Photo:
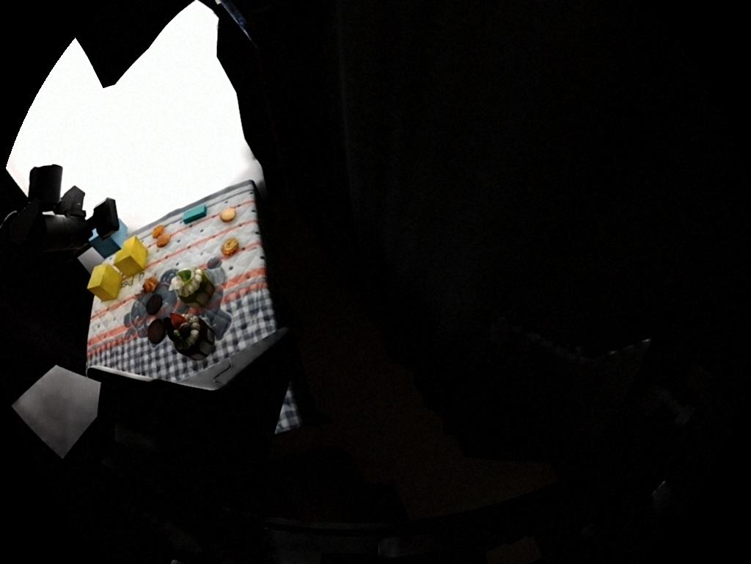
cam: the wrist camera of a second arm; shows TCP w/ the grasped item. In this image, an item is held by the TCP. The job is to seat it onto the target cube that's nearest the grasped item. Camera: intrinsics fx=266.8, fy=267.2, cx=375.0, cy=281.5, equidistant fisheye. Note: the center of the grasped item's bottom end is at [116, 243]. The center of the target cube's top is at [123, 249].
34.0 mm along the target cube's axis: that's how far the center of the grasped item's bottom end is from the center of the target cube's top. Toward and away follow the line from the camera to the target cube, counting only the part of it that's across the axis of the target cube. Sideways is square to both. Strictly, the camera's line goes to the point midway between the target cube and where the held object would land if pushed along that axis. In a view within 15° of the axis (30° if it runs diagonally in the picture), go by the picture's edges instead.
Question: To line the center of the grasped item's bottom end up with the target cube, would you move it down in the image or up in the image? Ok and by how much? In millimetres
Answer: Unclear from this view: somewhere between 9.0 mm up and 1.0 mm down. I'd look again from closer, or from another side.
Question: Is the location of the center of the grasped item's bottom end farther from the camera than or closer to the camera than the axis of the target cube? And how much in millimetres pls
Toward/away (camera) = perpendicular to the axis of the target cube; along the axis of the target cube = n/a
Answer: Can't tell exactly from this view: probably between 31.0 mm closer and 9.0 mm closer. A closer look or another angle would help.
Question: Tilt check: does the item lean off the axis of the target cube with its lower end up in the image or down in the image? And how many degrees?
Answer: Up, 1.2°
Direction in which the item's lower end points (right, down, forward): [-0.03, 0.49, 0.87]
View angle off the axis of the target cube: 62.5°
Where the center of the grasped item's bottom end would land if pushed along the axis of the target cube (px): [124, 252]
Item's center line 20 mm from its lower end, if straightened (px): [110, 237]
